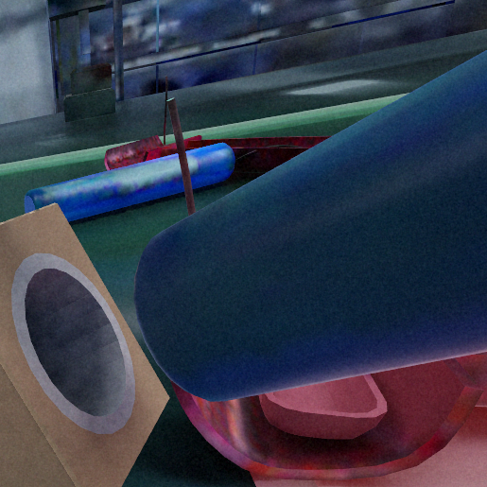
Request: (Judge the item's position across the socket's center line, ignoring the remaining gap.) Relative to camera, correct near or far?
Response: Near
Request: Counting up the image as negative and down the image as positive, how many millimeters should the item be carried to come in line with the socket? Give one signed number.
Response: -4 mm
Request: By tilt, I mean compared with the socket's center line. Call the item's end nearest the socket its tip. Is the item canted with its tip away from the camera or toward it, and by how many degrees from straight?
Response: Tip away from the camera, 14°
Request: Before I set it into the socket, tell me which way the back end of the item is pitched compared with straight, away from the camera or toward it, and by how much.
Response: Toward the camera by 14°
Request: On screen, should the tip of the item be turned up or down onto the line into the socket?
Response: down
